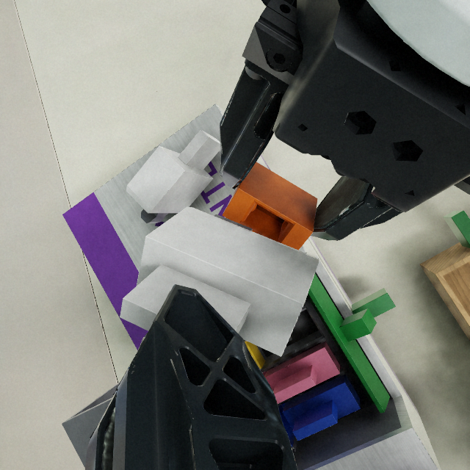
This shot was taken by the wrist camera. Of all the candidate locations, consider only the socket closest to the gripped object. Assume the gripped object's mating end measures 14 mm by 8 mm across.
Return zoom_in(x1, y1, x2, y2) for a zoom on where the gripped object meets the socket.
zoom_in(80, 100, 340, 360)
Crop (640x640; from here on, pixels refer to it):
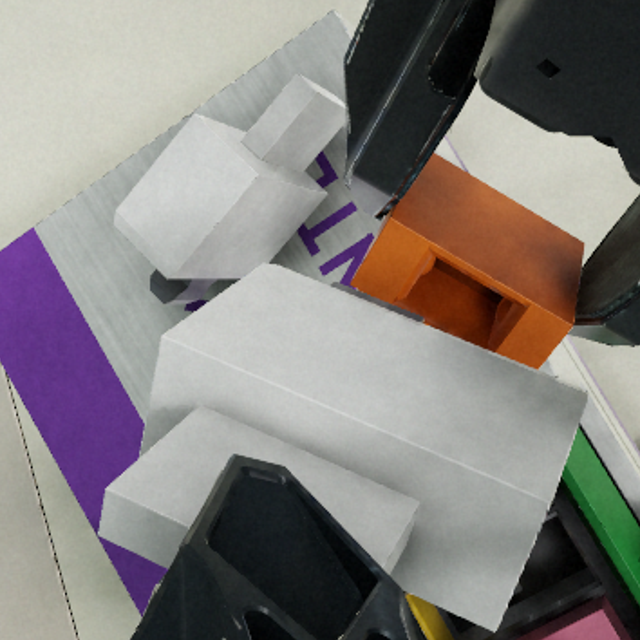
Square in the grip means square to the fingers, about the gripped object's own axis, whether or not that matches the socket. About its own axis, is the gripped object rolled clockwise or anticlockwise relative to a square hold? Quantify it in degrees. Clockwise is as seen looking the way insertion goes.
Anticlockwise, 13°
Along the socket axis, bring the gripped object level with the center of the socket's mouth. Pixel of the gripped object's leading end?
(395, 277)
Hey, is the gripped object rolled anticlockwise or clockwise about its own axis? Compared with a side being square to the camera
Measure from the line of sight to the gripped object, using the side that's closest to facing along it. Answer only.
Anticlockwise
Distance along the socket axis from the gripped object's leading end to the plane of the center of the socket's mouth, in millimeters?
11.2 mm
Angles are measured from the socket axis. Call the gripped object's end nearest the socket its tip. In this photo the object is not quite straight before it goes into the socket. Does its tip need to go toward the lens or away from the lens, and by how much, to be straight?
Toward the lens, 8°
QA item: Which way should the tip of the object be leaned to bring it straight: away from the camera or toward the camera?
The tip should be leaned 8° toward the camera.
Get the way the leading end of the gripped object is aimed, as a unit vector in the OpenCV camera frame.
[0.33, -0.37, 0.87]
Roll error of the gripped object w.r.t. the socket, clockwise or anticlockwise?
Anticlockwise
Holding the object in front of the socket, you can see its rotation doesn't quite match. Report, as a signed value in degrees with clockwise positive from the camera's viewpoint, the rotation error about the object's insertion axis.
-14 degrees
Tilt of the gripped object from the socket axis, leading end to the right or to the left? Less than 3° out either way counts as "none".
Right
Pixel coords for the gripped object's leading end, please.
(378, 316)
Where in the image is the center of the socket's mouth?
(459, 303)
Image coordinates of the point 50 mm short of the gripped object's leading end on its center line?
(212, 493)
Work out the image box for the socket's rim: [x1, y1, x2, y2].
[398, 252, 522, 352]
